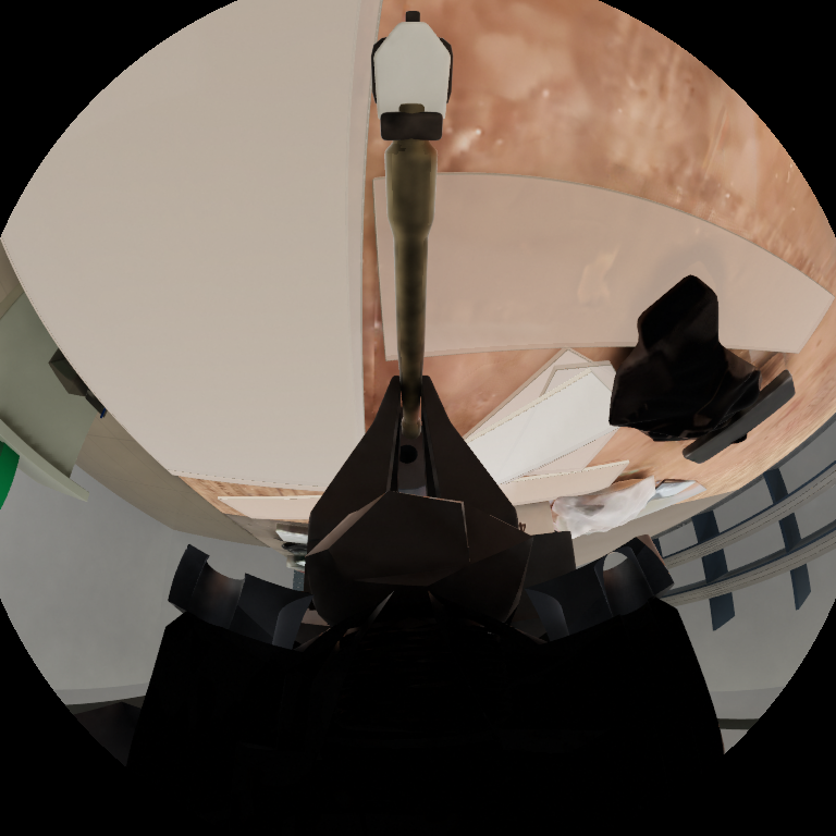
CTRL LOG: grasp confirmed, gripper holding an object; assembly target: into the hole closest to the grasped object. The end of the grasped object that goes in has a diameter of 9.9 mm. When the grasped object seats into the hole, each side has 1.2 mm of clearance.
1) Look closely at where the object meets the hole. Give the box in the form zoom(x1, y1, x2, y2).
zoom(360, 370, 470, 480)
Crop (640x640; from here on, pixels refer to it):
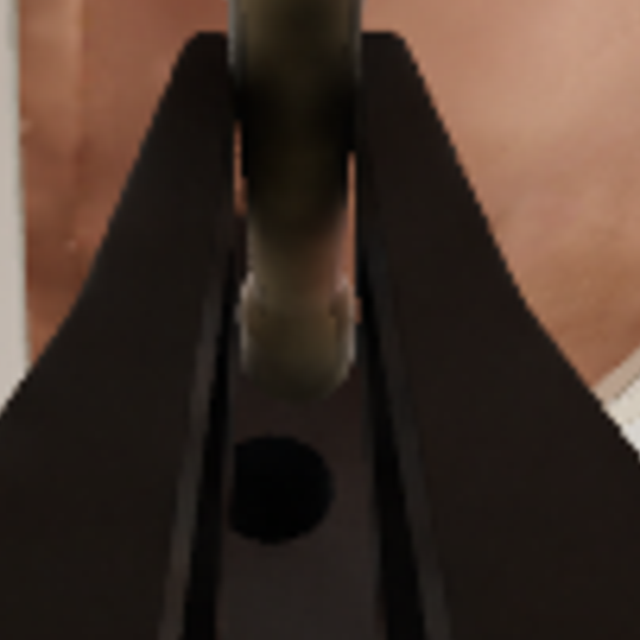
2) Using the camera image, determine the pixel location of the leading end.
(297, 358)
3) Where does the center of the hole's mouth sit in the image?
(272, 488)
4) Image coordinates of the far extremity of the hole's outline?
(272, 434)
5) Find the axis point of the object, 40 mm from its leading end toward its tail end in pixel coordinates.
(295, 96)
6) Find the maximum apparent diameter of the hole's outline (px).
124 px
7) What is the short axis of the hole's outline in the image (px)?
108 px
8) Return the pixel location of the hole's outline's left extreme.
(210, 487)
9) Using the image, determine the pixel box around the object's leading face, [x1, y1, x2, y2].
[242, 310, 352, 407]
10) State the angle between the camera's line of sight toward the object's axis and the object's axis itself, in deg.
28 degrees
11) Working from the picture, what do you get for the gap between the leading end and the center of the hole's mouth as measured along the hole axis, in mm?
20.0 mm
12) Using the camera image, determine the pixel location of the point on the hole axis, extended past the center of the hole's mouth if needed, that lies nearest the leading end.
(271, 383)
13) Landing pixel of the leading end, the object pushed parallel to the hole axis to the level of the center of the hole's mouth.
(295, 465)
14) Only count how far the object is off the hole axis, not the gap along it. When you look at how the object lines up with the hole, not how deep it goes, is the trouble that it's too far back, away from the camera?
Yes
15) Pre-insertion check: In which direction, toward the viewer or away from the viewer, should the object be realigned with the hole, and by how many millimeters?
Toward the viewer, 2.6 mm
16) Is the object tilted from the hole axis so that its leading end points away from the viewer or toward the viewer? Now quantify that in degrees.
Away, 4 degrees
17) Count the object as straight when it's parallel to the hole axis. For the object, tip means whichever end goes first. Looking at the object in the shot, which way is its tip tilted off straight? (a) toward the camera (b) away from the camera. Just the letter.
b
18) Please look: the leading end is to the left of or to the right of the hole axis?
Right
